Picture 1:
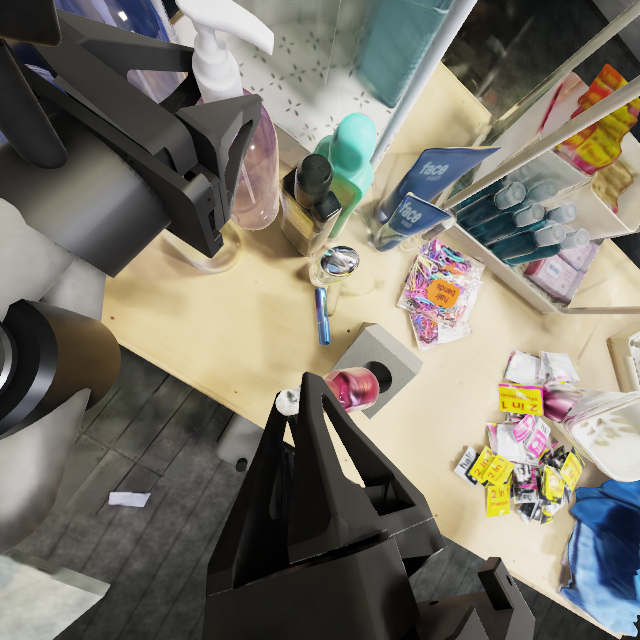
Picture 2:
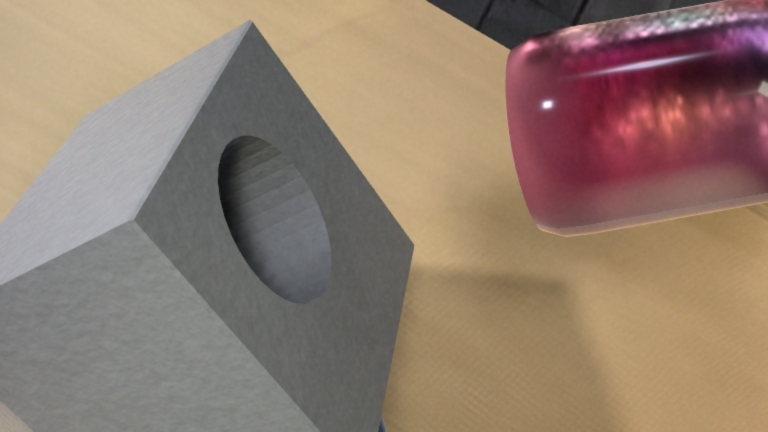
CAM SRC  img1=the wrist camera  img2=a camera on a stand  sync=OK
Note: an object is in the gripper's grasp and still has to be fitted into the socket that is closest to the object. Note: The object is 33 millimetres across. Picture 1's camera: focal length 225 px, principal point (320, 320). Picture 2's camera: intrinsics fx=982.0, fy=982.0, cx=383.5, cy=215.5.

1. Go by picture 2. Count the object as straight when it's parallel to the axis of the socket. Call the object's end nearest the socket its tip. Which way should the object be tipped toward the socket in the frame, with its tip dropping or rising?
dropping
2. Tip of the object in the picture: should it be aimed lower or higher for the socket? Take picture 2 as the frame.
lower
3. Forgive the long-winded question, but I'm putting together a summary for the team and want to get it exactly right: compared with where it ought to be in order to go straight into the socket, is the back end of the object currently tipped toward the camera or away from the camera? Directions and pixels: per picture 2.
Away
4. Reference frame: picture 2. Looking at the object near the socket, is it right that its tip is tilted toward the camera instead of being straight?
Yes
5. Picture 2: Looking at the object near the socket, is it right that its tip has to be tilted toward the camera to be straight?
No
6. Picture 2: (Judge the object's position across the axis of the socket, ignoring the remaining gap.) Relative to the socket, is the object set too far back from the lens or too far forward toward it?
Too far forward toward the lens, 8.8 mm.
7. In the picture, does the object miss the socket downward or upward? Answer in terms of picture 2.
It misses downward in the picture.
